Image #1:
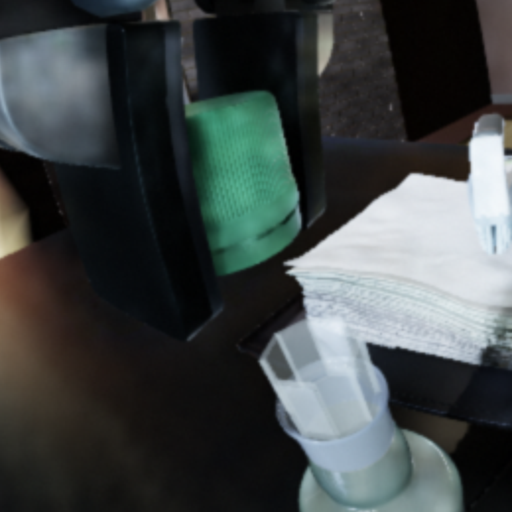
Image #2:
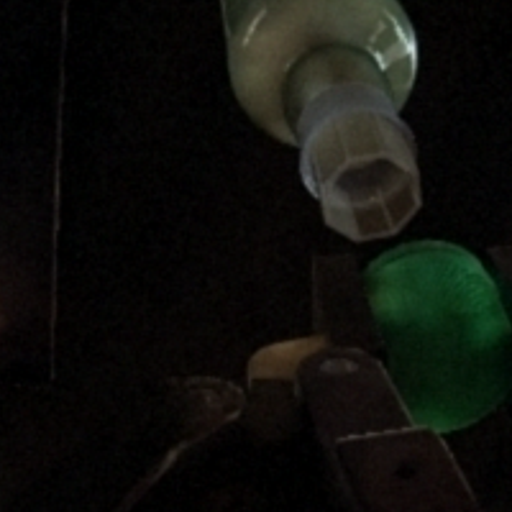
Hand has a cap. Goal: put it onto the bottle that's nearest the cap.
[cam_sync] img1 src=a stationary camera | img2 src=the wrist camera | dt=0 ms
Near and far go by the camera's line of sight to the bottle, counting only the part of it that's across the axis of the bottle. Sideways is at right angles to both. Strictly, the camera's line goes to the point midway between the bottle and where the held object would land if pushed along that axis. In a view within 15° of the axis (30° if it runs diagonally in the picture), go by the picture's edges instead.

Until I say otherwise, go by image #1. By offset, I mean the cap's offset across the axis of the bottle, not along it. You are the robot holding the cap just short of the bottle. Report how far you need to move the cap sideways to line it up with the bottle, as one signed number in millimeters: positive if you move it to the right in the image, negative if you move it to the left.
+6.2 mm
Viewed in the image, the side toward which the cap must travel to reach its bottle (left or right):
Right
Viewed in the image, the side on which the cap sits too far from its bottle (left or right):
Left
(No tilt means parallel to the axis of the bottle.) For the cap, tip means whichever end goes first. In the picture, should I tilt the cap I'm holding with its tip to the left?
No
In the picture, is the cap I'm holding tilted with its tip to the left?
Yes
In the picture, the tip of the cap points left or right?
left
